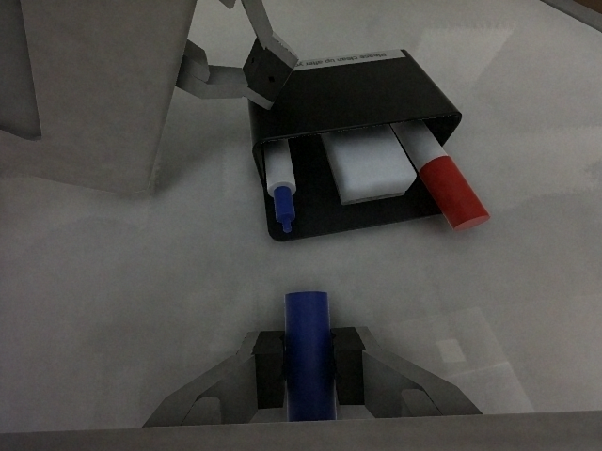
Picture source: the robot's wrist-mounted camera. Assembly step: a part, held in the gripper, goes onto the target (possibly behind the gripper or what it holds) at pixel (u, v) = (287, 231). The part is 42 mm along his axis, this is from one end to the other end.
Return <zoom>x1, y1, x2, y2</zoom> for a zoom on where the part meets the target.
<zoom>200, 170, 420, 390</zoom>
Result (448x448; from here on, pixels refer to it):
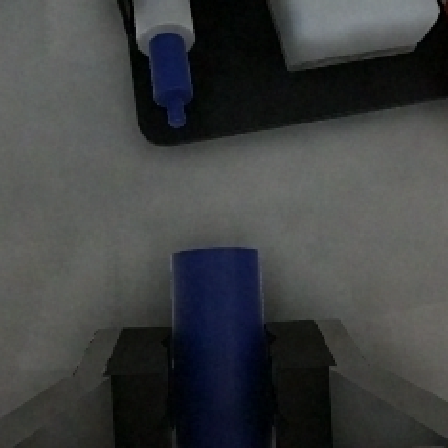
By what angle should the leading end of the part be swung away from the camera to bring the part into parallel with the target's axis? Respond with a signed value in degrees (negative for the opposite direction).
1
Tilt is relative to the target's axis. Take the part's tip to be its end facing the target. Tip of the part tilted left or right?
Right
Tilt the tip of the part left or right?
Left
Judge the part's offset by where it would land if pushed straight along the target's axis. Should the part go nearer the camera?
No
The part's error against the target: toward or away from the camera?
Toward
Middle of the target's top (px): [177, 125]
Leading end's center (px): [215, 253]
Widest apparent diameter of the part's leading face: 88 px
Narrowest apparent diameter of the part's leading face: 11 px
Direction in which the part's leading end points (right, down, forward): [-0.04, -0.90, 0.44]
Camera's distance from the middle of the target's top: 11.0 cm
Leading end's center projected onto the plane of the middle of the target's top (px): [190, 109]
